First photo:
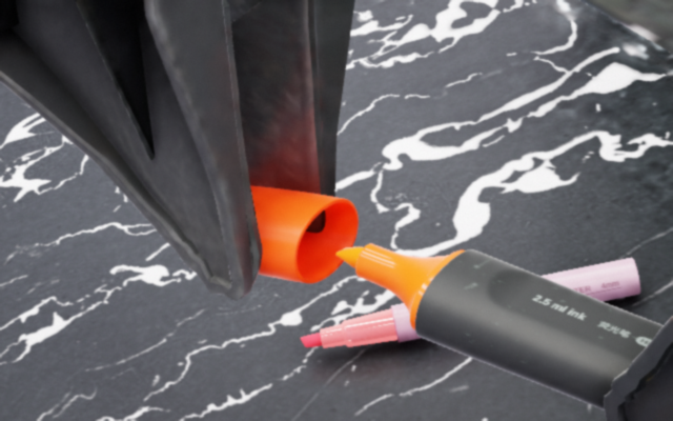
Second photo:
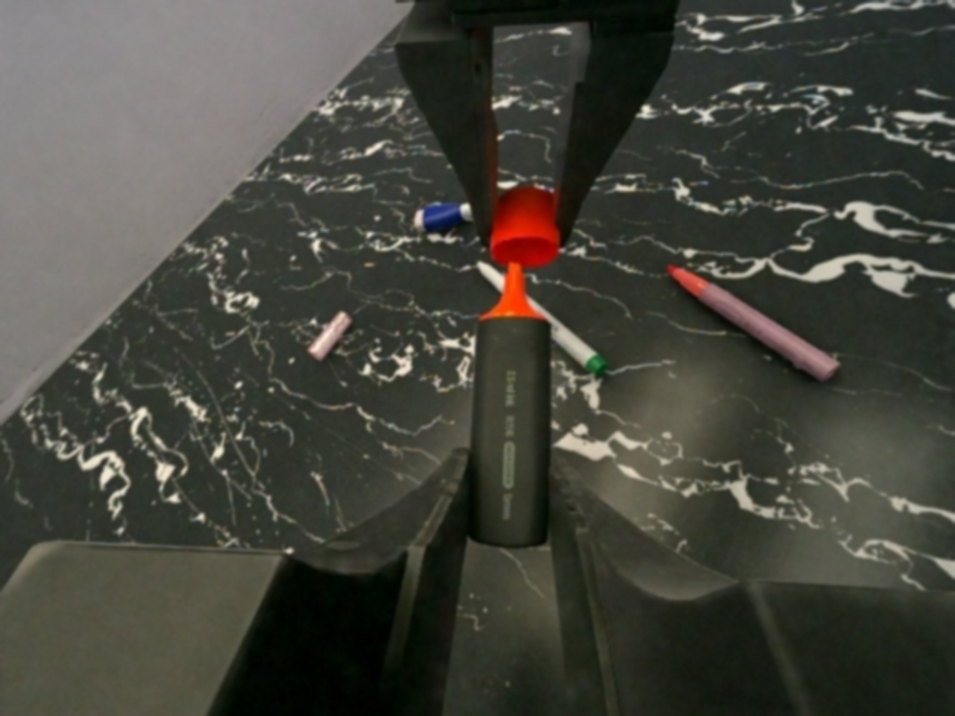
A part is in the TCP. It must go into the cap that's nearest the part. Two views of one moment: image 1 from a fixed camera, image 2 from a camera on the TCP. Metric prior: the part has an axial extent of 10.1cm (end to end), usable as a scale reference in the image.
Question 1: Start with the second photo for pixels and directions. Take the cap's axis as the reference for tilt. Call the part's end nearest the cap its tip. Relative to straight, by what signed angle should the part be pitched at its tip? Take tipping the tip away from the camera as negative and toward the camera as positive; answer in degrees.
-12°
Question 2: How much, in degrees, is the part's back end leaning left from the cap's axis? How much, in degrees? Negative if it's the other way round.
-1
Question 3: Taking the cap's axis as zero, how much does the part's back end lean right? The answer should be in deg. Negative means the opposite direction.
1
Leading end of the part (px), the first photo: x=340, y=250
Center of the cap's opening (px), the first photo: x=327, y=240
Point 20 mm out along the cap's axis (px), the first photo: x=404, y=254
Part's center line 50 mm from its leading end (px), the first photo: x=541, y=330
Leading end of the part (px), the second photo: x=514, y=262
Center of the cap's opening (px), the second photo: x=524, y=252
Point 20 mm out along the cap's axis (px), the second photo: x=523, y=290
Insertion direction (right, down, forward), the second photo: [0.08, -0.83, 0.55]
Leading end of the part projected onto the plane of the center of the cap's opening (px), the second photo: x=515, y=252
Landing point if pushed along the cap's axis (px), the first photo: x=318, y=246
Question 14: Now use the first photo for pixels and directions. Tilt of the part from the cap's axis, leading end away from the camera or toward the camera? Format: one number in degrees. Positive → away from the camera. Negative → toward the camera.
-6
